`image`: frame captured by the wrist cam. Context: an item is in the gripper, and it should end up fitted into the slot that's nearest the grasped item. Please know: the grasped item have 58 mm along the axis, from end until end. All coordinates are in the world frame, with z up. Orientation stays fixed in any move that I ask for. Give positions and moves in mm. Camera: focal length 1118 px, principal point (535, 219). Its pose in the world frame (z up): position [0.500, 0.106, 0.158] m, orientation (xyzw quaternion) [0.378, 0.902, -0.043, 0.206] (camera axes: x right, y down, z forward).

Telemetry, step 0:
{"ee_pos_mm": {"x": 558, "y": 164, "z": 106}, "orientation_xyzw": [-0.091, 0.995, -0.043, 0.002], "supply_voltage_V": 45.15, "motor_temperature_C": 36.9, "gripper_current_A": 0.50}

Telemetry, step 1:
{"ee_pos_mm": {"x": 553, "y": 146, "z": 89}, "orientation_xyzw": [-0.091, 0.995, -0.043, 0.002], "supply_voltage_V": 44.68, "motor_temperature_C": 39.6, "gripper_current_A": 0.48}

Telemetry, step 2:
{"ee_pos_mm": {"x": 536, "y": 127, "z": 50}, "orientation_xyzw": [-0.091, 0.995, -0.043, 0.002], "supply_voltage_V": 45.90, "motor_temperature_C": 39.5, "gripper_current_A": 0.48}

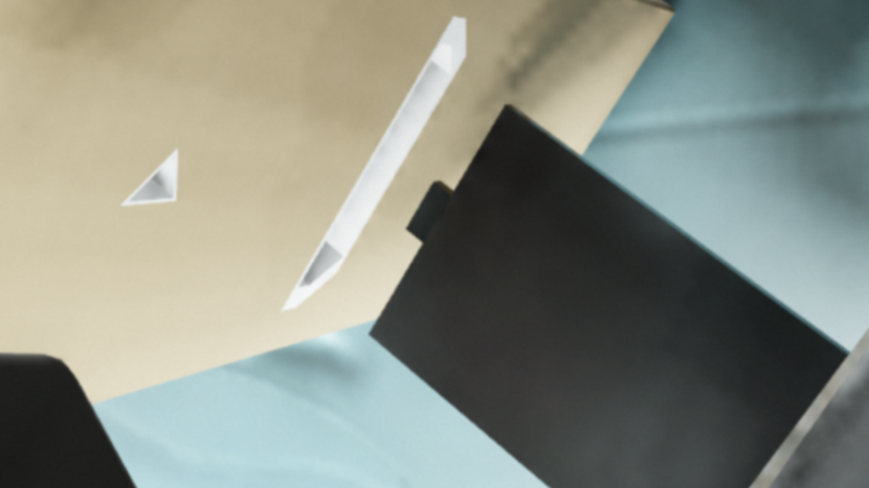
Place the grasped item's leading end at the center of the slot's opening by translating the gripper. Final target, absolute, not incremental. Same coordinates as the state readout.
{"x": 537, "y": 121, "z": 50}
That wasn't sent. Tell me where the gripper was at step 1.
{"x": 553, "y": 146, "z": 89}
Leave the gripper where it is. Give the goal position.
{"x": 536, "y": 127, "z": 50}
